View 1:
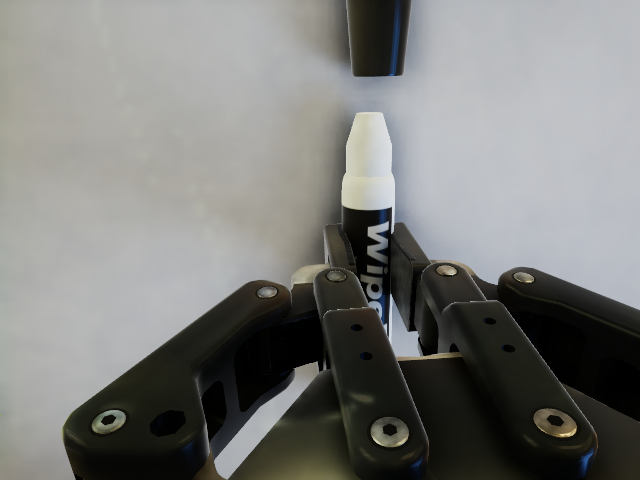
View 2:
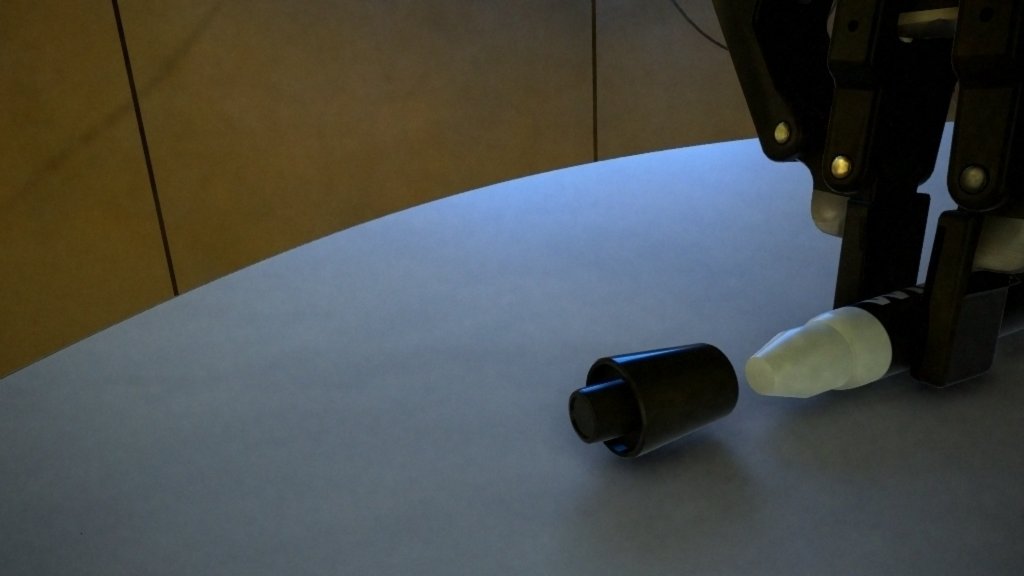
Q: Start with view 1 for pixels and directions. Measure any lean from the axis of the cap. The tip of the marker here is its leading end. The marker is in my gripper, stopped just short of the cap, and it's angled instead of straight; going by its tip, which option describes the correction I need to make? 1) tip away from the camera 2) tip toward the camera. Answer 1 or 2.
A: 2
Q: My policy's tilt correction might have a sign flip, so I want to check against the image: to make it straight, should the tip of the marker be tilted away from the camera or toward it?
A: The tip should be tilted toward the camera.
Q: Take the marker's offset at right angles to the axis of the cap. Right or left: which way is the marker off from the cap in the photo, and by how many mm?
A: Left, 2 mm
